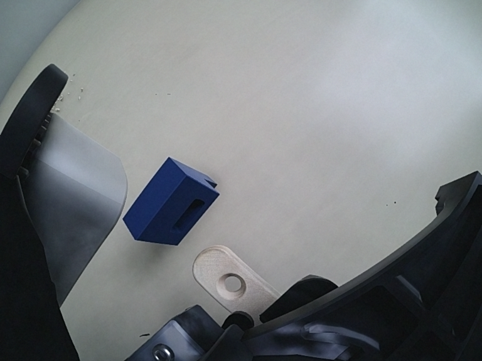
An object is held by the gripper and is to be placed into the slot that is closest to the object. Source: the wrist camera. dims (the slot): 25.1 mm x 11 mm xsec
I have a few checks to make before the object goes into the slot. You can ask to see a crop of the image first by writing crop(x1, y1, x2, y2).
crop(50, 130, 240, 320)
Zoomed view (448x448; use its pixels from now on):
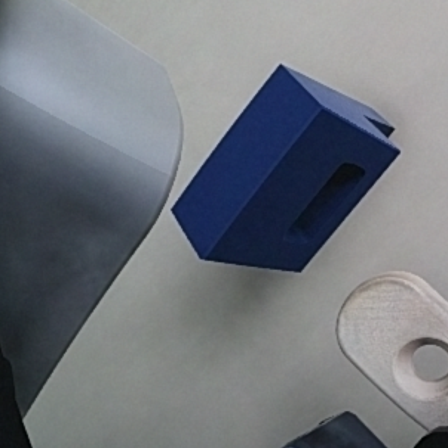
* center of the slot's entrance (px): (324, 205)
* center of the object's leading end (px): (354, 289)
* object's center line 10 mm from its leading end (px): (387, 321)
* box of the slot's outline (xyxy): [279, 160, 368, 245]
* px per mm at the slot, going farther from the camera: 2.2
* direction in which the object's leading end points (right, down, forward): [-0.72, -0.67, 0.17]
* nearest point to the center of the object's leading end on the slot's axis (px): (379, 266)
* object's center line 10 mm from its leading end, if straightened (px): (383, 321)
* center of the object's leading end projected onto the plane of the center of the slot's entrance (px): (301, 226)
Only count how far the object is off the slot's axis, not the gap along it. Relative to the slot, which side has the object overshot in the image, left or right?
Left
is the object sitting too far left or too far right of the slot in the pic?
too far left
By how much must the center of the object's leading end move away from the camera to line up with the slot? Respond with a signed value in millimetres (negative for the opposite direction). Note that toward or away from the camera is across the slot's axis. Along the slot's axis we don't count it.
-0.7
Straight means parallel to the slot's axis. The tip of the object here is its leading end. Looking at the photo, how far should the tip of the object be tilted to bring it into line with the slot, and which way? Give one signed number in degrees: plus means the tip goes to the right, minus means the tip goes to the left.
3°
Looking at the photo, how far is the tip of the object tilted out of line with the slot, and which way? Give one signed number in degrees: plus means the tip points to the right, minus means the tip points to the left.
-3°
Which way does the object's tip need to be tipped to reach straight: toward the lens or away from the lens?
Away from the lens, by 18°.
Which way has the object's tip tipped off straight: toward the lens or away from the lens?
Toward the lens, by 18°.
